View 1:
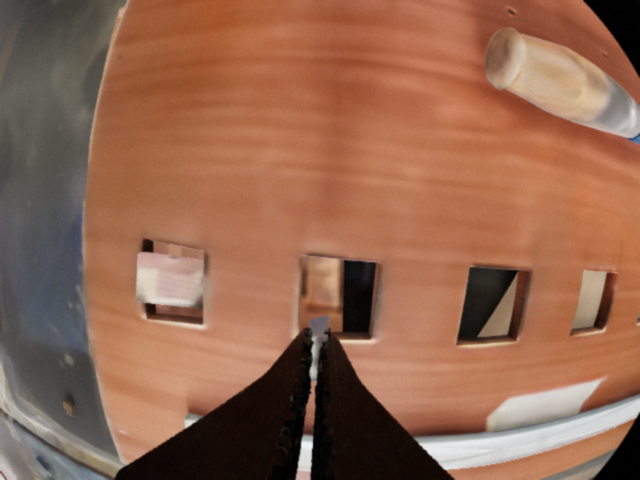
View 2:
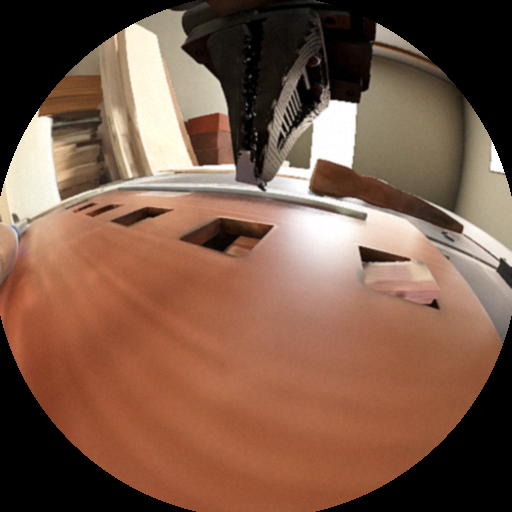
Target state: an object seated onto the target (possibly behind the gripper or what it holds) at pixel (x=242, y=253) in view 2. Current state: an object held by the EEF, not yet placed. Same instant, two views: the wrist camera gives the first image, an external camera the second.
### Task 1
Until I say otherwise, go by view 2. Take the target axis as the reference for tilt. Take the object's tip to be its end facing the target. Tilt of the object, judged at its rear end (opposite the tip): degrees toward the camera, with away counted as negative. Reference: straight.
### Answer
-10.4°
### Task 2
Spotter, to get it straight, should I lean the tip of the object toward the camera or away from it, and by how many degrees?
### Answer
Away from the camera, 10.4°
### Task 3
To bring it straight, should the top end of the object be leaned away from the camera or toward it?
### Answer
Lean it 10.4 degrees toward the camera.
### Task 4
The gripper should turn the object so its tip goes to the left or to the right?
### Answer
So the tip goes to the right.
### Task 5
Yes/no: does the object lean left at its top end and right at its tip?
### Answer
no
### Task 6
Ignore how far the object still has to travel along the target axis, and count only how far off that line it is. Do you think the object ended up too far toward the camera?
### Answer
No
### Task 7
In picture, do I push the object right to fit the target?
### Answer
No
